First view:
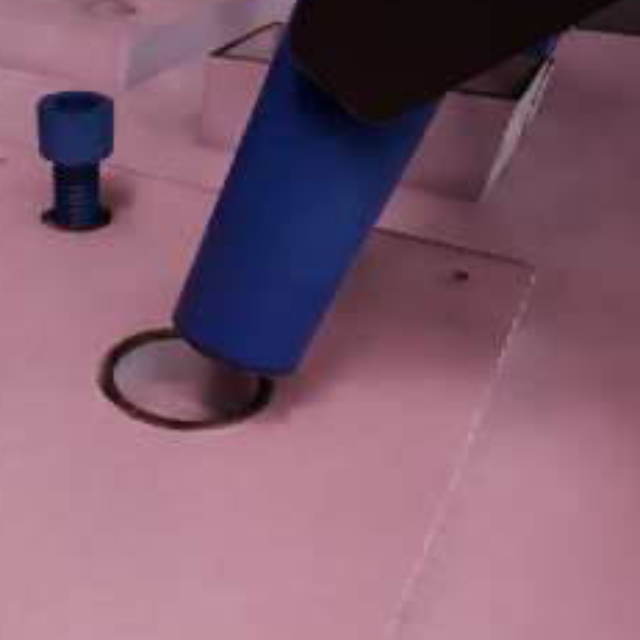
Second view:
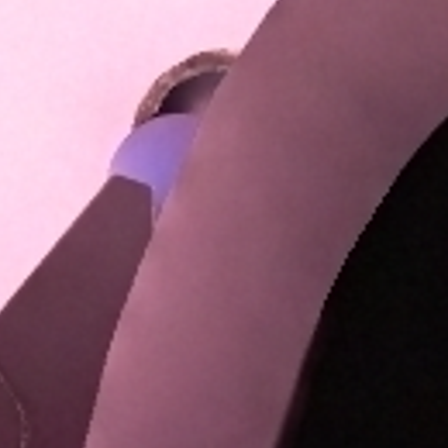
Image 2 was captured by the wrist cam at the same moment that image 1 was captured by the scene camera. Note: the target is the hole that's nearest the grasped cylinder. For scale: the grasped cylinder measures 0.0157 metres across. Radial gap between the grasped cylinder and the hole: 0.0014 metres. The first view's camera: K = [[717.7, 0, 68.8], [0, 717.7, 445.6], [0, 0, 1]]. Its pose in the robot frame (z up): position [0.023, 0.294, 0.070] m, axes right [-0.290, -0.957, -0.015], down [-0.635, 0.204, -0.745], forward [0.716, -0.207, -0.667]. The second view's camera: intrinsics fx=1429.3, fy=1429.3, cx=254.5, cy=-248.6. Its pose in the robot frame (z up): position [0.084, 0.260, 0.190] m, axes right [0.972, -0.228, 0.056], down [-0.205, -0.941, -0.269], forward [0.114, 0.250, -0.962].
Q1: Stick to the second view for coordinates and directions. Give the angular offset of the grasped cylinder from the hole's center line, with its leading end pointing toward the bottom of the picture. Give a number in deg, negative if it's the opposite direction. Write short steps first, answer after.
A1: Leading end at (176, 182)
10 mm back along its center line: (183, 213)
If it were straight, that would be at (176, 184)
The difference has a component of 28.9 px toward the bottom of the picture
At about 10.01 px/mm, that's 28.9 / 10.01 = 2.9 mm
Its back end leans asin(2.9 / 10) = 17° that way, so its leading end points toward the top of the picture
So: -17
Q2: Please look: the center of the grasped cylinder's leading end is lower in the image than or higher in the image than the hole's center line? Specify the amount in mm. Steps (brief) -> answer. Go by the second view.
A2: Leading end at (176, 182), hole at (224, 147)
Gap along the axis ≈ 8.6 mm
Pushed straight in, it lands at (176, 180)
Its miss has a component of 33.6 px toward the bottom of the picture
Scale that way ≈ 8.85 px/mm
Offset = 33.6 / 8.85 = 3.8 mm
So: lower, 3.8 mm
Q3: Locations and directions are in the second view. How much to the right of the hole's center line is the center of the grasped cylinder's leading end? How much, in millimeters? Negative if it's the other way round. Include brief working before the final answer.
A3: Leading end at (176, 182), hole at (224, 147)
Gap along the axis ≈ 8.6 mm
Pushed straight in, it lands at (176, 180)
Its miss has a component of 48.0 px to the left
Scale that way ≈ 8.51 px/mm
Offset = 48.0 / 8.51 = 5.6 mm
So: -5.6
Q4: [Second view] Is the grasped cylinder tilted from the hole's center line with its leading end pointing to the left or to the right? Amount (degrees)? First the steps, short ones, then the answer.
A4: Leading end at (176, 182)
10 mm back along its center line: (183, 213)
If it were straight, that would be at (176, 184)
The difference has a component of 7.3 px to the right
At about 9.57 px/mm, that's 7.3 / 9.57 = 0.8 mm
Its back end leans asin(0.8 / 10) = 5° that way, so its leading end points to the left
So: left, 5°
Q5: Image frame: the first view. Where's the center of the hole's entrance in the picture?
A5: (185, 374)
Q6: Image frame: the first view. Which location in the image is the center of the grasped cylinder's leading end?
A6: (234, 341)
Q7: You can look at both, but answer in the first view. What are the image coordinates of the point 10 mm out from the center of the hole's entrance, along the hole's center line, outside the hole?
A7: (193, 306)
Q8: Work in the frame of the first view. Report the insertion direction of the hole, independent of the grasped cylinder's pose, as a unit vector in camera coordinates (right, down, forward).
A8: [0.02, 0.75, 0.67]
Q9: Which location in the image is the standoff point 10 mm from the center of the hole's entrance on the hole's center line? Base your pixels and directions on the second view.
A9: (227, 147)
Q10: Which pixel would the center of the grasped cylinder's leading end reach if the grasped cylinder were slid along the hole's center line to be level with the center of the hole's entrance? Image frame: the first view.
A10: (224, 400)
